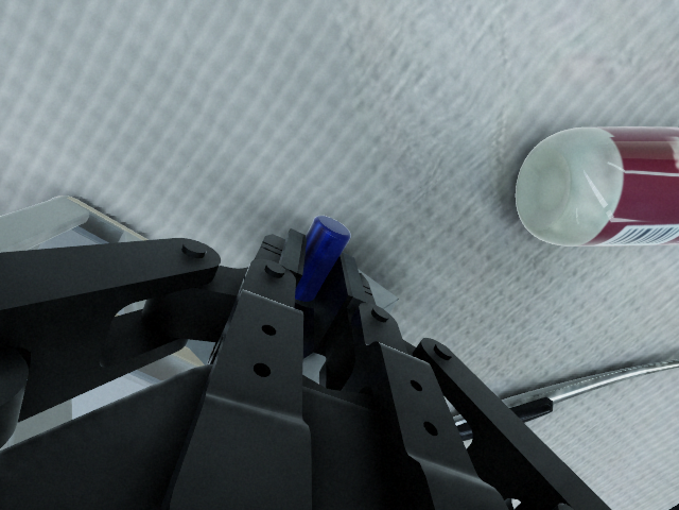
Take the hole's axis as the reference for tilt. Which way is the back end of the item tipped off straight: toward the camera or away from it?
The back end is tipped toward the camera.

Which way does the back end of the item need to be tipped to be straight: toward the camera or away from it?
The back end needs to be tipped away from the camera.

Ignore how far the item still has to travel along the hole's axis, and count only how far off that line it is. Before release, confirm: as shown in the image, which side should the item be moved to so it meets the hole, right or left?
Right

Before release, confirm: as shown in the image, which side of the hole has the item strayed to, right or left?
Left
